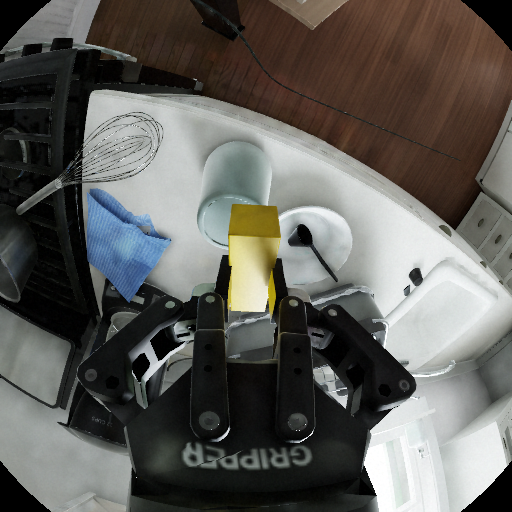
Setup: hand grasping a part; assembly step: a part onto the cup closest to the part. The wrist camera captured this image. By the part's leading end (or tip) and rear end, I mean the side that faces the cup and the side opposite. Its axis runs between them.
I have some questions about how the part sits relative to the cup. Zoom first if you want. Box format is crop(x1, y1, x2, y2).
crop(140, 100, 340, 300)
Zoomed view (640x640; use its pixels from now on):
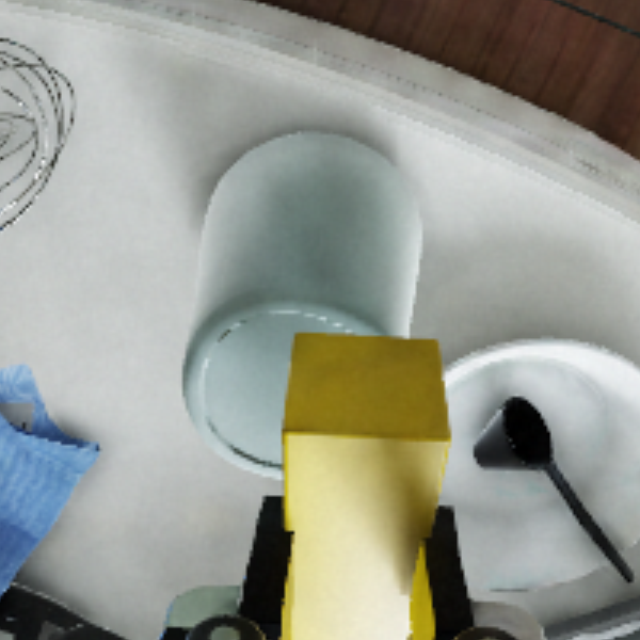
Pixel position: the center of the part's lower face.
[354, 483]
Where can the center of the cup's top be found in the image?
[291, 393]
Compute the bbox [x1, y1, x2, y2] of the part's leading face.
[293, 329, 440, 589]
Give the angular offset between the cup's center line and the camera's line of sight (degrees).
31 degrees
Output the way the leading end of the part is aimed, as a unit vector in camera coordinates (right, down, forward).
[-0.01, -0.75, 0.66]
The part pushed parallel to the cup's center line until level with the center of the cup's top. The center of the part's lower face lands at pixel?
[354, 406]
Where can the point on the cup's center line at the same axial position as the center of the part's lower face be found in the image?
[280, 469]
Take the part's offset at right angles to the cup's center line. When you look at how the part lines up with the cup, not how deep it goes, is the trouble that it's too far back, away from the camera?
Yes
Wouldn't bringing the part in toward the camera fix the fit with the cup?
Yes
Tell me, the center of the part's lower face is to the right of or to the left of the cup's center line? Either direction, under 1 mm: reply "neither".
right
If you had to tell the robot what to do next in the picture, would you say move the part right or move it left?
I'd say move it left.
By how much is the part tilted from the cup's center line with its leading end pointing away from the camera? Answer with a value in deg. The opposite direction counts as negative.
-10
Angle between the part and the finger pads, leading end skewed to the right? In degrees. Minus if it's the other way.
-1
